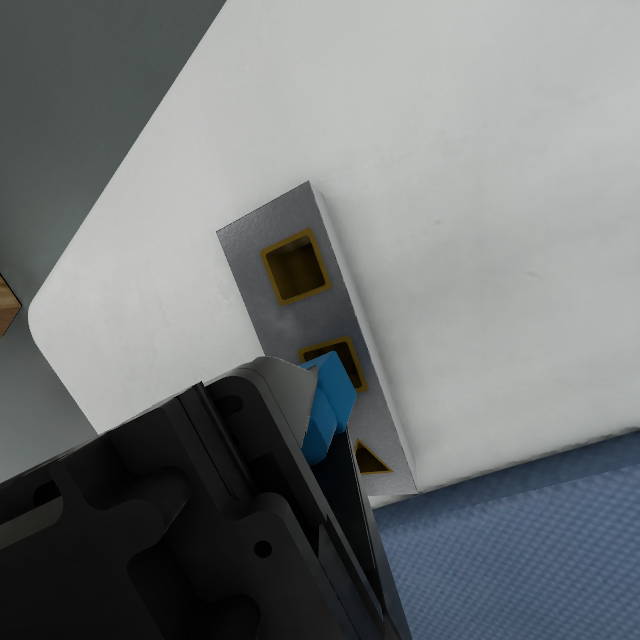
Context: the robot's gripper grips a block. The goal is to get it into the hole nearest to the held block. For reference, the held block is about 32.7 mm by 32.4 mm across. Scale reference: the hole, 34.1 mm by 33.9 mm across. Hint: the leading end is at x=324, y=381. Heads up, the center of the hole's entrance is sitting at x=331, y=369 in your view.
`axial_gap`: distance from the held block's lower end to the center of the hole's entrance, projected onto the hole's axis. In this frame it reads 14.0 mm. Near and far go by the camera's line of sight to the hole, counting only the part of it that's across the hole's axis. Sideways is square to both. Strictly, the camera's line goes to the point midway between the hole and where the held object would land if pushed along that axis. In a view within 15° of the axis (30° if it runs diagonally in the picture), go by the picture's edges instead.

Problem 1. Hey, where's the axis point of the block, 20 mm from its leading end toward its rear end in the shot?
x=315, y=395
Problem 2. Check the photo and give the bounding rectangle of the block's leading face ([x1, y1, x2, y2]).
[293, 349, 358, 410]
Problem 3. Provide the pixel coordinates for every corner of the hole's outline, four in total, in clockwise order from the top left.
x=302, y=353, x=346, y=340, x=362, y=387, x=318, y=396
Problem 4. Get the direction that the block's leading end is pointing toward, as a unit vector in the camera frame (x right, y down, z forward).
[0.29, -0.19, 0.94]
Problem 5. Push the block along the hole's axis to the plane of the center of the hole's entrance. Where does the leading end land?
x=330, y=372
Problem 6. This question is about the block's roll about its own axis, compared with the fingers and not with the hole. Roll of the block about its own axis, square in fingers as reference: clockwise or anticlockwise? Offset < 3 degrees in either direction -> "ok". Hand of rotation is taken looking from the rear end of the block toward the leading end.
ok
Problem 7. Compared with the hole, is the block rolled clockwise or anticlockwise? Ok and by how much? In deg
anticlockwise, 7 degrees
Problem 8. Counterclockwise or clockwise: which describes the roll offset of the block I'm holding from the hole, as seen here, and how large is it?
Counterclockwise, 7°.
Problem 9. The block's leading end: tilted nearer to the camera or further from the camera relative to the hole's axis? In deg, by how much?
further, 1 degree
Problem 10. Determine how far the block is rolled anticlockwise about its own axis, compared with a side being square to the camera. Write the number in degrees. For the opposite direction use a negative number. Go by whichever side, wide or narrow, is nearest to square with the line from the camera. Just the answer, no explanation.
-32
